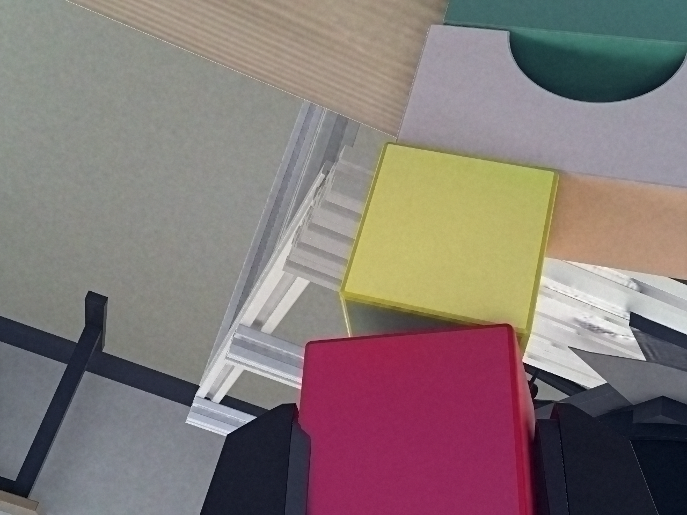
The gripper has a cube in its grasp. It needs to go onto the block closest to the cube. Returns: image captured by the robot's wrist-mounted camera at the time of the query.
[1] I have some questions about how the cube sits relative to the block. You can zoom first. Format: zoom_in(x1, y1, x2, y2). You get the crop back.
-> zoom_in(277, 105, 687, 515)
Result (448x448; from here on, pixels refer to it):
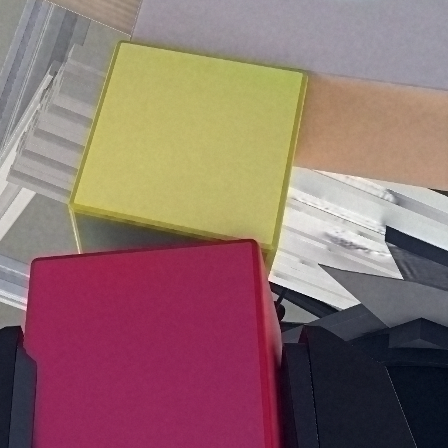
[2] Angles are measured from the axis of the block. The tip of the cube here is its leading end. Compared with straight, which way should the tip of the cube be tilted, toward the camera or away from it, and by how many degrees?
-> Toward the camera, 6.7°
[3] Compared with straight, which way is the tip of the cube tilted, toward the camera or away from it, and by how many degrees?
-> Away from the camera, 6.7°
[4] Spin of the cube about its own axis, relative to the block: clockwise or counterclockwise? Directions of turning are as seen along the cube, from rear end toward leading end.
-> counterclockwise
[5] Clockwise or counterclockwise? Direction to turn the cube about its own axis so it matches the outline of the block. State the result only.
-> clockwise
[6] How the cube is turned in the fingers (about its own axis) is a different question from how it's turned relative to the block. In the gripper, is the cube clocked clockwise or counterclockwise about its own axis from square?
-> counterclockwise
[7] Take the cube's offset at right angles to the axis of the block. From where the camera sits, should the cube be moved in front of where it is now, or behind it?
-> behind
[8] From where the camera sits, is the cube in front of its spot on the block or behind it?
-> in front
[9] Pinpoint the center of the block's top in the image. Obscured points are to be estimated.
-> (167, 269)
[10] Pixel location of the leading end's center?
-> (162, 292)
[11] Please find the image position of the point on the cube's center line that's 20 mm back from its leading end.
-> (162, 432)
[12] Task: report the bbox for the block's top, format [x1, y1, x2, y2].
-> [64, 207, 278, 322]
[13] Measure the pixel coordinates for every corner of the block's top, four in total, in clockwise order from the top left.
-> (64, 207), (278, 252), (256, 322), (81, 282)
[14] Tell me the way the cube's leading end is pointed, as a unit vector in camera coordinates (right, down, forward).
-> [0.06, -0.83, 0.55]
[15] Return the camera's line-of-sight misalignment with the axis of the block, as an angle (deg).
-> 69.2°
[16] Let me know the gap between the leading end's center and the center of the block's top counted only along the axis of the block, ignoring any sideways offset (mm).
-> 5.5 mm
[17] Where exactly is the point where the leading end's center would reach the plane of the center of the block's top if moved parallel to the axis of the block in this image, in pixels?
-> (170, 257)
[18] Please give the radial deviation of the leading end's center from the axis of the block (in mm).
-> 4.9 mm
